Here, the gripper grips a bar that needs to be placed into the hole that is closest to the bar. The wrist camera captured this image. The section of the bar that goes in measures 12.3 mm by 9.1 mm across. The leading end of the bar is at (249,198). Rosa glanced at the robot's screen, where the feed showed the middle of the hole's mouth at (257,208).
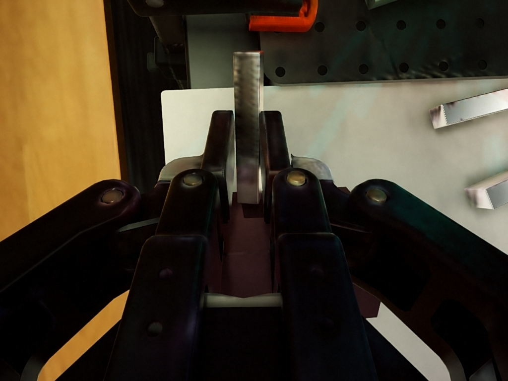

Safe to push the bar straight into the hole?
Not yet. Roll the bar 14° counterclockwise, as seen from its back end. Move the bar 3 mm right and 6 mm toward the camera. Then guide it straight in.
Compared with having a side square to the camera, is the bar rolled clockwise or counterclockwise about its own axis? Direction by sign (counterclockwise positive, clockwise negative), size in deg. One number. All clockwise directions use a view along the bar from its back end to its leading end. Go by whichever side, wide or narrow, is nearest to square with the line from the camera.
-8
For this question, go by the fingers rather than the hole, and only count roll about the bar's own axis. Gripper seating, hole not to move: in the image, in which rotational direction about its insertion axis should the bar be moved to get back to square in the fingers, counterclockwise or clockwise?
Counterclockwise
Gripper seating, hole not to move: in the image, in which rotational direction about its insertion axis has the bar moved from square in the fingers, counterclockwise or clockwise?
Clockwise
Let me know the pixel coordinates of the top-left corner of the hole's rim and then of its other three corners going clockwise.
(240,200), (269,198), (275,216), (243,218)
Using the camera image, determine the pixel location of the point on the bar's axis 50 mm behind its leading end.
(249,73)
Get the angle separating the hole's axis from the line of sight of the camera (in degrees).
61°
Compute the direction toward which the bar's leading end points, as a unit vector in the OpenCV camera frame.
[0.00, 0.90, 0.44]
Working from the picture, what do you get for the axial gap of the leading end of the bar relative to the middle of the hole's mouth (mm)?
1 mm
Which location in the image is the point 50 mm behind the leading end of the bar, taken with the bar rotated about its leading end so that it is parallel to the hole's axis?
(249,73)
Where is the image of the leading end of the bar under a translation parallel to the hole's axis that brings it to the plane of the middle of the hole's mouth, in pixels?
(249,201)
